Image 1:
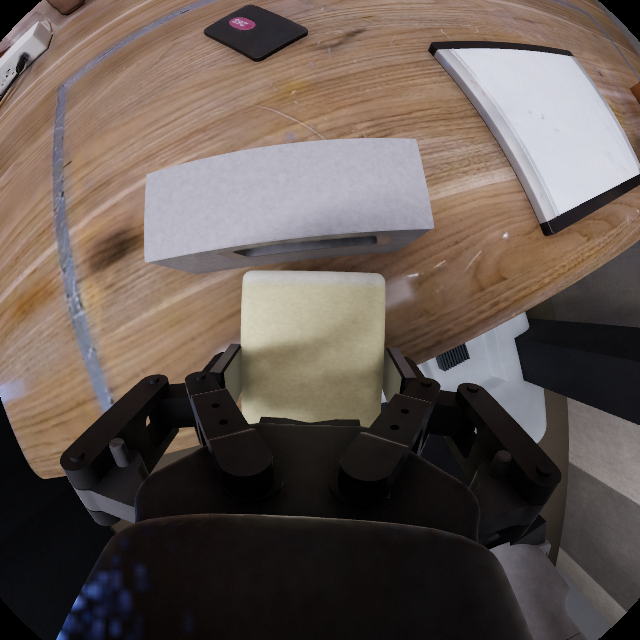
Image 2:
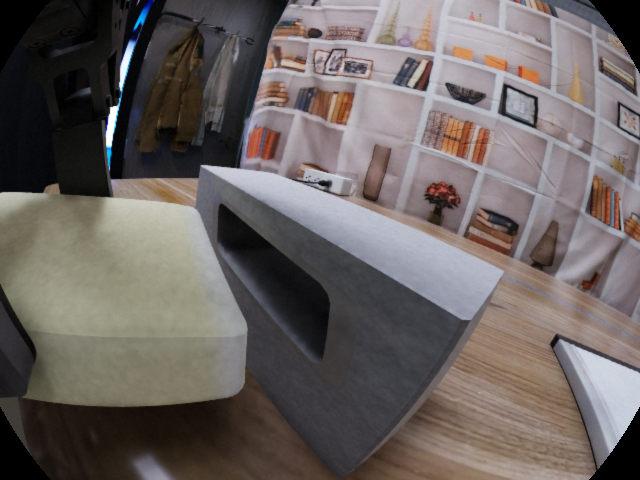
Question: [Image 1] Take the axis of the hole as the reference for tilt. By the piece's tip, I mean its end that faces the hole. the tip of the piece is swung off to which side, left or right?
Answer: right
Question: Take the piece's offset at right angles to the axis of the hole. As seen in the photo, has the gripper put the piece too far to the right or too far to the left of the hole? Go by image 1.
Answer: It has put it too far to the right.
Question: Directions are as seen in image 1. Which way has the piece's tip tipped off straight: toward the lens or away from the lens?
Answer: Away from the lens, by 4.2°.
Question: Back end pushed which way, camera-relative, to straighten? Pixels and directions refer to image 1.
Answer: Away from the camera.
